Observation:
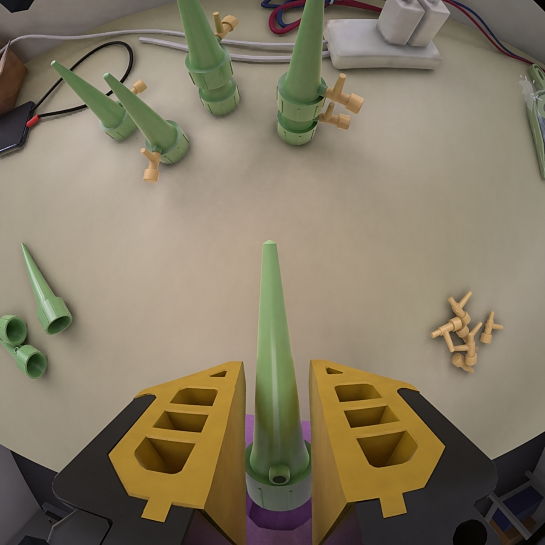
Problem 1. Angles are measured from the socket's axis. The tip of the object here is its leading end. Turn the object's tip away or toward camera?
away
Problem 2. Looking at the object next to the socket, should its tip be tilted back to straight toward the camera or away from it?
Its tip should be tilted back away from the camera.
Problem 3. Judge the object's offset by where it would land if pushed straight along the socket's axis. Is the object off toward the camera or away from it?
away
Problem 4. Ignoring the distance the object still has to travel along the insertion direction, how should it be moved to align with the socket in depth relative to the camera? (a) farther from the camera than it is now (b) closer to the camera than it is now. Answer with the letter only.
b
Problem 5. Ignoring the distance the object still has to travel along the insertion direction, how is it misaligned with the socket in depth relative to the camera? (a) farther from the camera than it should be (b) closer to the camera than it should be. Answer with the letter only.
a
